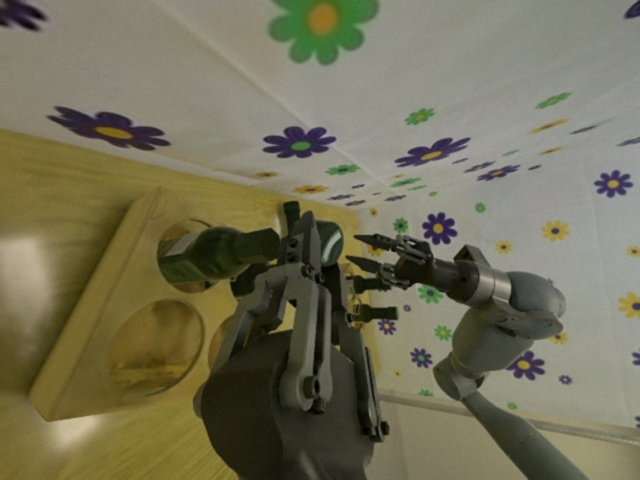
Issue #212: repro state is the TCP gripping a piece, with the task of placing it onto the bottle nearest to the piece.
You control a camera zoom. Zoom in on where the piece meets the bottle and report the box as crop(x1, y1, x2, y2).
crop(210, 150, 350, 290)
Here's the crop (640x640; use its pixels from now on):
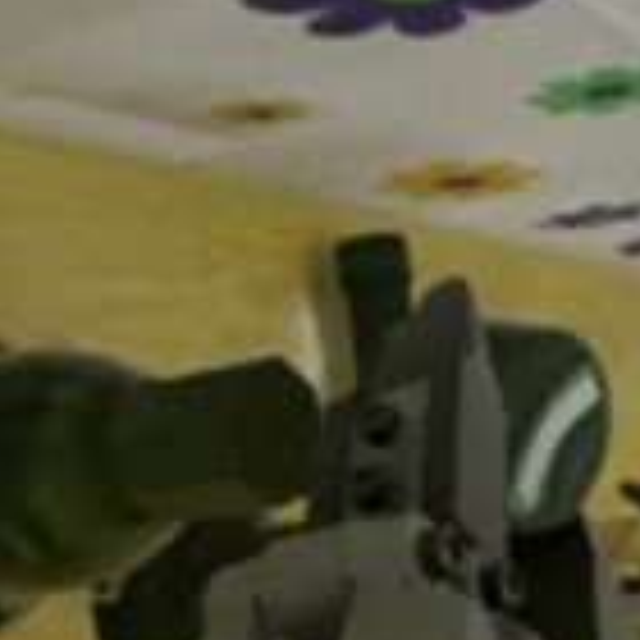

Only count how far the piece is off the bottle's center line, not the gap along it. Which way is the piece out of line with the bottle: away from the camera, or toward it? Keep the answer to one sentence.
It is out of line away from the camera.

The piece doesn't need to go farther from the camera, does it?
No, it doesn't.

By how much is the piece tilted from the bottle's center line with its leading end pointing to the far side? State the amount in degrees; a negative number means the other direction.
15

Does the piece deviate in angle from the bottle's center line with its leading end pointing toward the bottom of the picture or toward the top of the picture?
up

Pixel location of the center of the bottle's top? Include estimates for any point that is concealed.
[278, 429]

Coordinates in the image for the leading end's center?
[420, 407]

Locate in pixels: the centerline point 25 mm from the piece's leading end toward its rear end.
[537, 428]

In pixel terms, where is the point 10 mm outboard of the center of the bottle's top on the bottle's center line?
[326, 421]

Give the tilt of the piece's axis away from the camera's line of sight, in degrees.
45°

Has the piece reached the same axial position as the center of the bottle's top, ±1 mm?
no

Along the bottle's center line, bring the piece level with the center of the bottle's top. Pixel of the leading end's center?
[312, 425]

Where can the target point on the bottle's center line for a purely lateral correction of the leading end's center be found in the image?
[389, 410]
